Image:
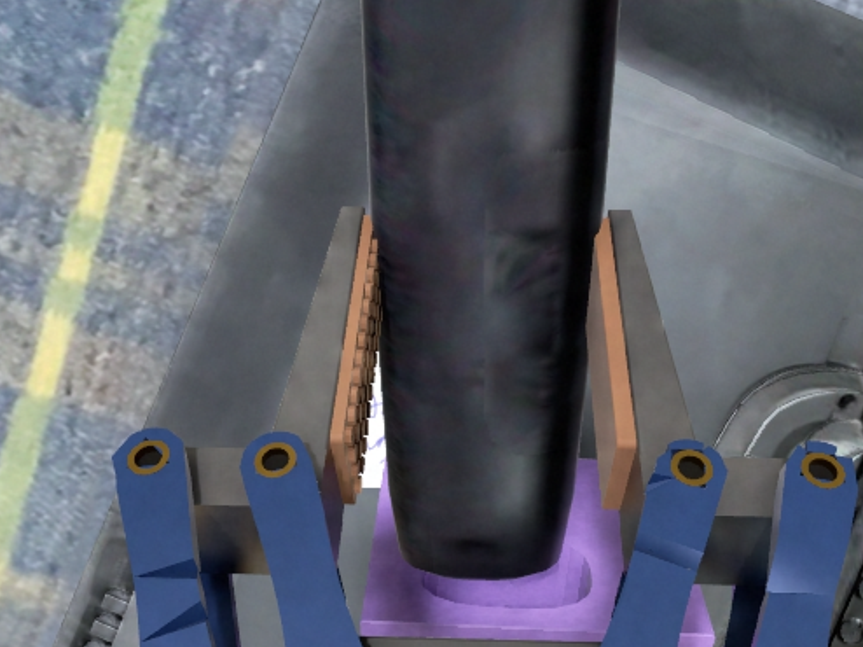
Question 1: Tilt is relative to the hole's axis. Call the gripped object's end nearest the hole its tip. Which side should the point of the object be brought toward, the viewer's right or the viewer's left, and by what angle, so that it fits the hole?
The viewer's left, 2°
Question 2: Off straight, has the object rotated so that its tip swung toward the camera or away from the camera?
Away from the camera
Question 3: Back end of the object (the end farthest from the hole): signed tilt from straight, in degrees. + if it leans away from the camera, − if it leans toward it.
-5°
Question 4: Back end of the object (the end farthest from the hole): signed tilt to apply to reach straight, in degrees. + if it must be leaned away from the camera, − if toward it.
5°
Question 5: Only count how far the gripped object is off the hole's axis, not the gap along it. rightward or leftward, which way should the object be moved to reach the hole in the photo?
rightward
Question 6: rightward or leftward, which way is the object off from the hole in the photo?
leftward
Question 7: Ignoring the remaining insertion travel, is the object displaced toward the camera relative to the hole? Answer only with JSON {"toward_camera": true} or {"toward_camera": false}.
{"toward_camera": true}
